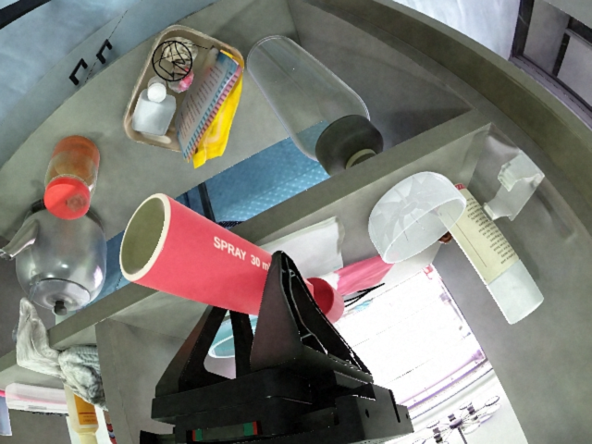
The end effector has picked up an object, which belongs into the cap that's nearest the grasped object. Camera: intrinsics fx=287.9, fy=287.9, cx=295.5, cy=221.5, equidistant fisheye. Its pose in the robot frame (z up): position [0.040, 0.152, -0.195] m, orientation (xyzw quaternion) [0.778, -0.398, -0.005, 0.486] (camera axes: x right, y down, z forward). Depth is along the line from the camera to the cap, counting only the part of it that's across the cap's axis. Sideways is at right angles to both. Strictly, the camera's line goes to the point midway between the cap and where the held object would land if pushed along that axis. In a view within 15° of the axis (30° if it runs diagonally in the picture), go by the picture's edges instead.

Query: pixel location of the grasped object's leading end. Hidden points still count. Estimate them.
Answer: x=295, y=296
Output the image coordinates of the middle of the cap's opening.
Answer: x=312, y=298
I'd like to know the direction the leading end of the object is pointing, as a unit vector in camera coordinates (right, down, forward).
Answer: [0.50, 0.39, 0.77]
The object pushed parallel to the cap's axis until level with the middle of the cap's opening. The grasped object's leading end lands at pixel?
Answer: x=310, y=304
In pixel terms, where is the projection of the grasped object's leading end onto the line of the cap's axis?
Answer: x=298, y=290
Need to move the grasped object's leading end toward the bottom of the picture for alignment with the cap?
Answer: no
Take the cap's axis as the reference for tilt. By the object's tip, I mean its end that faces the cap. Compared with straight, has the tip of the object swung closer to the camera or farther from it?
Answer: closer
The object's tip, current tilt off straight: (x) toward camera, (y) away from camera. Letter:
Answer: x
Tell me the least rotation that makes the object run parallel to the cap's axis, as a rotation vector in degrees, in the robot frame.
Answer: [2, -1, -8]
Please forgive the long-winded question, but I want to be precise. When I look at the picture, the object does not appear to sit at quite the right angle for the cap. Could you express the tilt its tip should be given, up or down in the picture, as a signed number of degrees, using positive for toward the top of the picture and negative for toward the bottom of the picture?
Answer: -5°
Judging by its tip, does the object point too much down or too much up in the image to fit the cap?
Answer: up
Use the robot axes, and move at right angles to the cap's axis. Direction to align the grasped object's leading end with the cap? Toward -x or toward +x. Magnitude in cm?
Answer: 0.28 cm +x
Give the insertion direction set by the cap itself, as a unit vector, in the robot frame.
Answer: [-0.33, -0.94, 0.04]
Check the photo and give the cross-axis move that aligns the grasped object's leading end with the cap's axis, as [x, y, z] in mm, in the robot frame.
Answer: [2.8, -1.1, -3.2]
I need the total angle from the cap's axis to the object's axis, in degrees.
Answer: 8
